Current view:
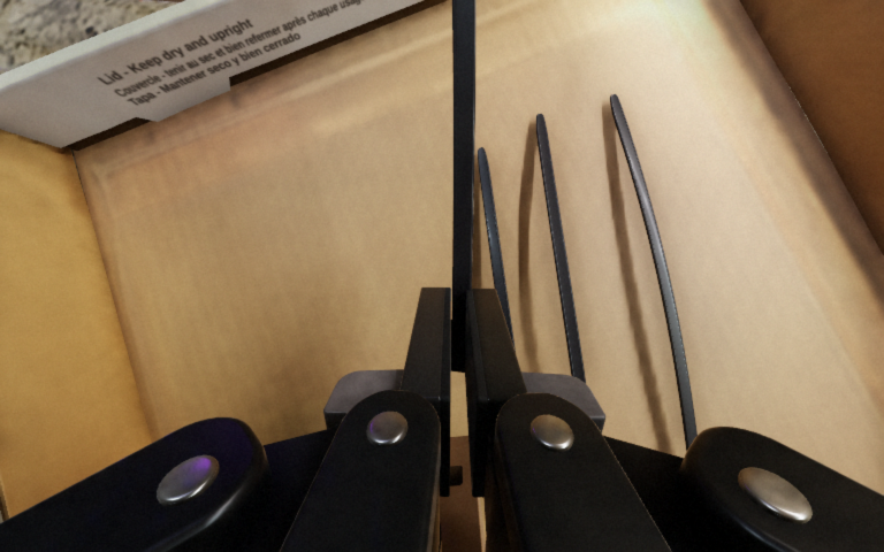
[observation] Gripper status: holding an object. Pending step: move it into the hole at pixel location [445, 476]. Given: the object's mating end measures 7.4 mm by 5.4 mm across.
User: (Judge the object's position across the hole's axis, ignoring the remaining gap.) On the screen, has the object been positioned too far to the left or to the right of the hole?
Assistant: It has been positioned too far to the right.

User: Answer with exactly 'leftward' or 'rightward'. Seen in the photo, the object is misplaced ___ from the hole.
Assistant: rightward

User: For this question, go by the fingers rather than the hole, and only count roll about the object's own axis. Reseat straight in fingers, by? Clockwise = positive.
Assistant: -12°

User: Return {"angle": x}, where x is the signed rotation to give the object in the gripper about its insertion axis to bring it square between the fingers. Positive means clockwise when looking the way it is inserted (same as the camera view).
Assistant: {"angle": -12}

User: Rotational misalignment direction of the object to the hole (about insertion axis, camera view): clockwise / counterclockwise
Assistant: clockwise

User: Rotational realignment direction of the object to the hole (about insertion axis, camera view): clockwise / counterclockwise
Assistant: counterclockwise

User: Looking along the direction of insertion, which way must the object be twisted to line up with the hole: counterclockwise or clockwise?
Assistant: counterclockwise

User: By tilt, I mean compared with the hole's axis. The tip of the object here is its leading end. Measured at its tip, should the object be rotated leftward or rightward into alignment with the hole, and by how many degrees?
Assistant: Rightward, 5°

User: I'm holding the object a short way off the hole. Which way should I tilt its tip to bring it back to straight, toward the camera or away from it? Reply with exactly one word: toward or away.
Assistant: toward

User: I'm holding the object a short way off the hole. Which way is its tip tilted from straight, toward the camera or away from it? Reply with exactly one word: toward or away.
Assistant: away
